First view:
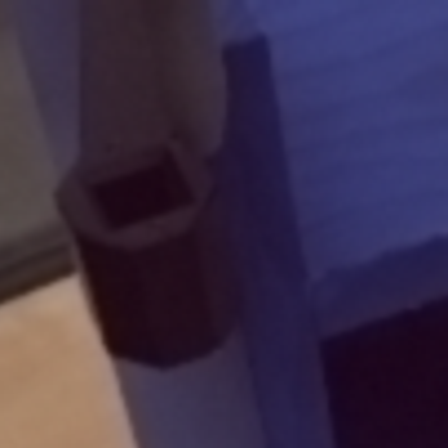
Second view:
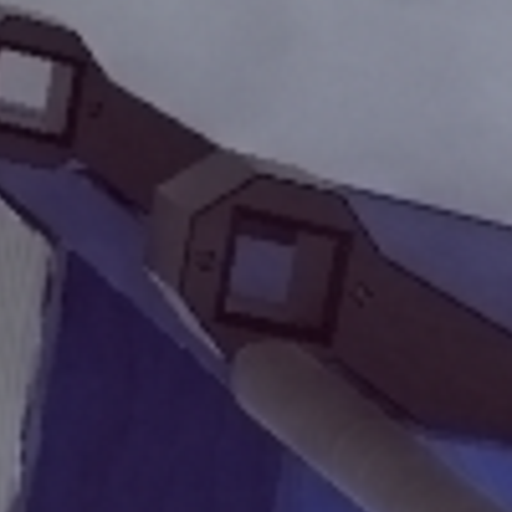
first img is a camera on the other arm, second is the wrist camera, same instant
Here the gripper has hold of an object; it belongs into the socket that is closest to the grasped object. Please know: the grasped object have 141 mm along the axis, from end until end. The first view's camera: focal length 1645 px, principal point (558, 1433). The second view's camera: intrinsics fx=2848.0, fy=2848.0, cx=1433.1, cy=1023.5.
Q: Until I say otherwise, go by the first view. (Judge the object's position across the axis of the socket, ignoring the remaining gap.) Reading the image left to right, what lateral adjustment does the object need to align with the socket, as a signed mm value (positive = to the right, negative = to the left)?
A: -7 mm

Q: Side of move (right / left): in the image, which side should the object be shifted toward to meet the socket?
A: Left

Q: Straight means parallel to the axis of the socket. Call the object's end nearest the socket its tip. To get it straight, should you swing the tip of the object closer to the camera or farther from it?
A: farther

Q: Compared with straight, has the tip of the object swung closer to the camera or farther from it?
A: closer

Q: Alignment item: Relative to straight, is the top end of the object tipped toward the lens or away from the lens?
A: The top end is tipped 7° away from the lens.
